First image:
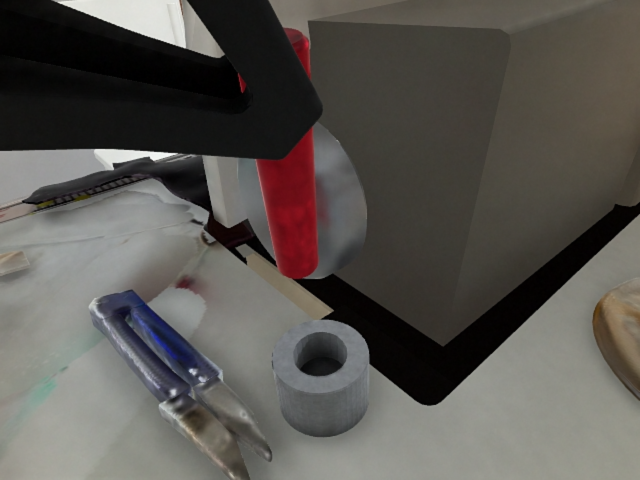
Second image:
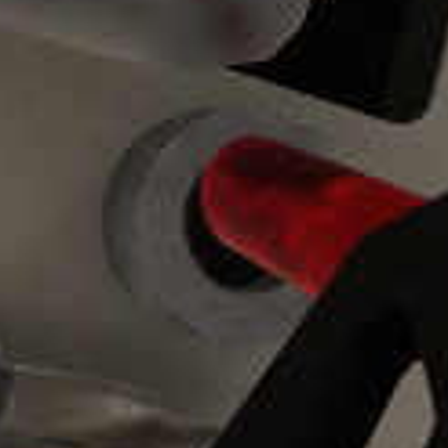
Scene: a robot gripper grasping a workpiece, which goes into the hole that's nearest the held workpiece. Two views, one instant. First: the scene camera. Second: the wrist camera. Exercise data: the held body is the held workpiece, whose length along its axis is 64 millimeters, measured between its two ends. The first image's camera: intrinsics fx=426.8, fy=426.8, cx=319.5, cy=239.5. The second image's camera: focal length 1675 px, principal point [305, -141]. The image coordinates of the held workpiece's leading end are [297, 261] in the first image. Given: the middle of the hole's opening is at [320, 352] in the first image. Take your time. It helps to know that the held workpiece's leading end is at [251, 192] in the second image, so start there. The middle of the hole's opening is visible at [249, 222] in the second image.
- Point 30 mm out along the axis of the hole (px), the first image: [313, 277]
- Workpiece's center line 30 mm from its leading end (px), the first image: [286, 177]
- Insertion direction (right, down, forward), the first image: [0.06, 0.84, 0.54]
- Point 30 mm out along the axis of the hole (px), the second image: [322, 229]
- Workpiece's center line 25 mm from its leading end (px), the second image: [347, 235]
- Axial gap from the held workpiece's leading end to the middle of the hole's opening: 29.9 mm
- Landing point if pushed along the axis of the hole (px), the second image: [187, 190]
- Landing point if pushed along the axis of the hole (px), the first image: [306, 335]
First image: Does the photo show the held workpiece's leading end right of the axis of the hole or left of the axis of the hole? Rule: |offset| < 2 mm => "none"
Left
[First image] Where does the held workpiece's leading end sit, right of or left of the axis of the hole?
Left
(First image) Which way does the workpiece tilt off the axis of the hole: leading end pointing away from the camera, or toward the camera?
Away
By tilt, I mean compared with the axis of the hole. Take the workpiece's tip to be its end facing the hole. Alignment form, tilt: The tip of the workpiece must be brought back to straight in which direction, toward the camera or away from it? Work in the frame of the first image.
The tip must be brought back 11° toward the camera.
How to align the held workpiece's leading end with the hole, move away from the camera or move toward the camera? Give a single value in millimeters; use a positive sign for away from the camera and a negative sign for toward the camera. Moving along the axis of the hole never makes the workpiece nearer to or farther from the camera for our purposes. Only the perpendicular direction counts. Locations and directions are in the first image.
-8.4
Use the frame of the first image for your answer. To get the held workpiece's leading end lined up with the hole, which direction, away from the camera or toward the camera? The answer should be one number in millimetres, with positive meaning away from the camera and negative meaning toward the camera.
-8.4
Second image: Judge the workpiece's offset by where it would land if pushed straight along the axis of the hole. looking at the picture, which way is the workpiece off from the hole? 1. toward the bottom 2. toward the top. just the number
2
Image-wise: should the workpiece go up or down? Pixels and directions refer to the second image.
Down
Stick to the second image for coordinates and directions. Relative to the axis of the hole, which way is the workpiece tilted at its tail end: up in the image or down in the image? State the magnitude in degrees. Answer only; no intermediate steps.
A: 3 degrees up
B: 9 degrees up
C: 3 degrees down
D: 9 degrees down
D
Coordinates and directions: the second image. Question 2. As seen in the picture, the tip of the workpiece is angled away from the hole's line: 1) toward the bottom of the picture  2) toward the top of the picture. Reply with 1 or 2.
2
